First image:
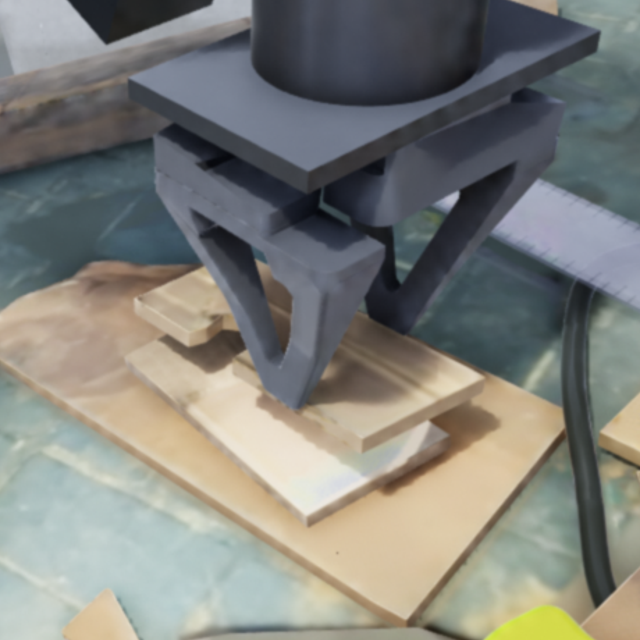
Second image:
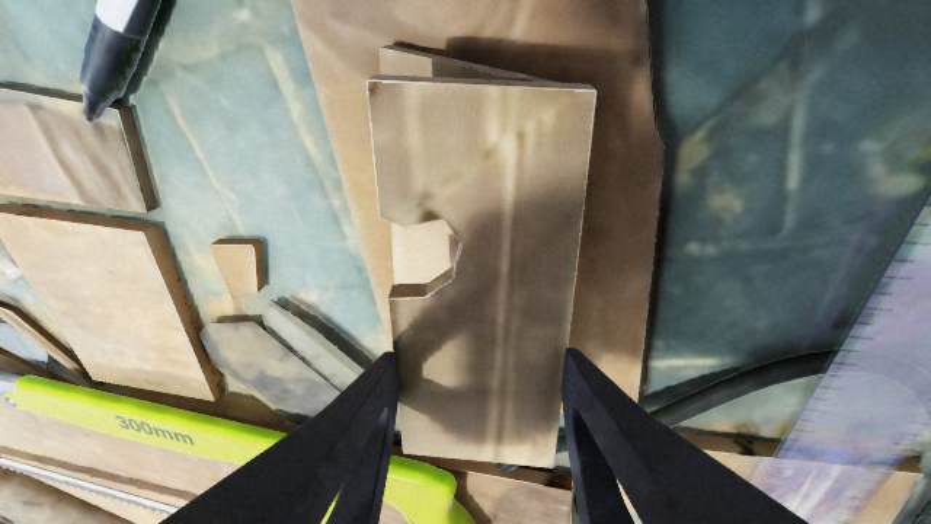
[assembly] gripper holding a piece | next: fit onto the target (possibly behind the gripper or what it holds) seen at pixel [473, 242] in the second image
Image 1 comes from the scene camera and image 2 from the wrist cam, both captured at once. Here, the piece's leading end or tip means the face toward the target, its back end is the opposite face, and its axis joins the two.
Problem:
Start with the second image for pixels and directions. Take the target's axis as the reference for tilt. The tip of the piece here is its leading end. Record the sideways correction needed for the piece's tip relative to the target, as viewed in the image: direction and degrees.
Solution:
Right, 8°
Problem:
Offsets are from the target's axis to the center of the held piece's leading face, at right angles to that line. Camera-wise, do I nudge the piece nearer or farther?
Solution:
nearer
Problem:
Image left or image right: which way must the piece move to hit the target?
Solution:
Image left
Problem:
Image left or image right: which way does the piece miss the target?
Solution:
Image right
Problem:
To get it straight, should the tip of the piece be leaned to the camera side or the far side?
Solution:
Lean it 8° to the camera side.
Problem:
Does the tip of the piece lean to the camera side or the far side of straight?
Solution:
It leans to the far side, by 8°.
